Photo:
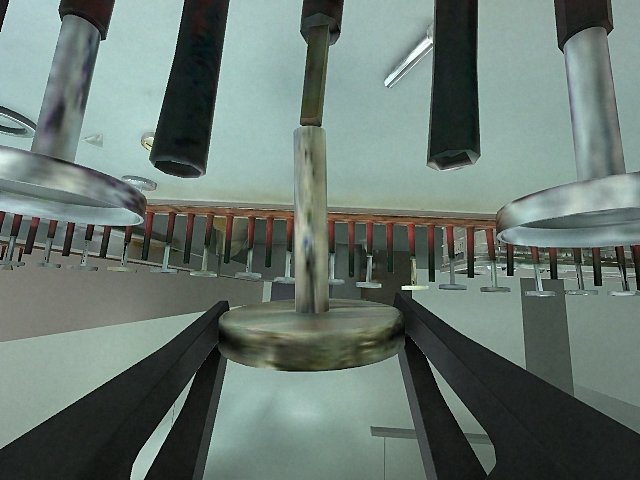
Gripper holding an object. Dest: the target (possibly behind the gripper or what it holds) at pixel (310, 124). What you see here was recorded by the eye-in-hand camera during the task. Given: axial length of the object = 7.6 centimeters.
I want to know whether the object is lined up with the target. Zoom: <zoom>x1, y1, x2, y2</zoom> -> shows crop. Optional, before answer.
<zoom>250, 100, 380, 230</zoom>
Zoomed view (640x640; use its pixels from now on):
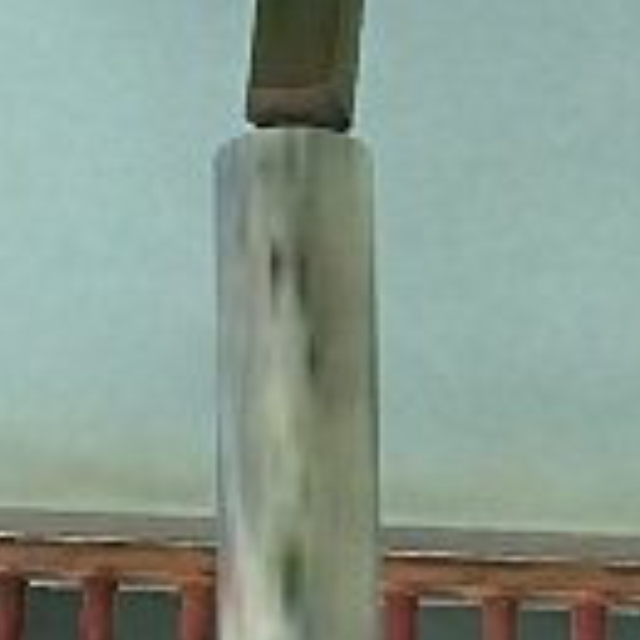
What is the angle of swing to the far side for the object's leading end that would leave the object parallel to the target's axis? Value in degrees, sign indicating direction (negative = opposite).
+6
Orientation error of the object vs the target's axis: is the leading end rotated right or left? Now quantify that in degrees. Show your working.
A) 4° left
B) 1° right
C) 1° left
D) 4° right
Leading end at (294, 162)
30 mm back along its center line: (299, 548)
If it were straight, that would be at (269, 537)
The difference has a component of 30.8 px right
At about 13.4 px/mm, that's 30.8 / 13.4 = 2.3 mm
Its rear end leans asin(2.3 / 30) = 4° that way, so its leading end points left
Answer: A
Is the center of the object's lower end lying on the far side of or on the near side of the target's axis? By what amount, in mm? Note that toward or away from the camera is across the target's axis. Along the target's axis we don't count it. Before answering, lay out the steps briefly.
Leading end at (294, 162), target at (299, 122)
Gap along the axis ≈ 1.1 mm
Pushed straight on, it lands at (294, 149)
Its miss has a component of 27.4 px to the far side
Scale that way ≈ 7.28 px/mm
Offset = 27.4 / 7.28 = 3.8 mm
Answer: far side, 3.8 mm
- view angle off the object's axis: 66°
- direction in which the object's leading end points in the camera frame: [-0.02, -1.00, 0.06]
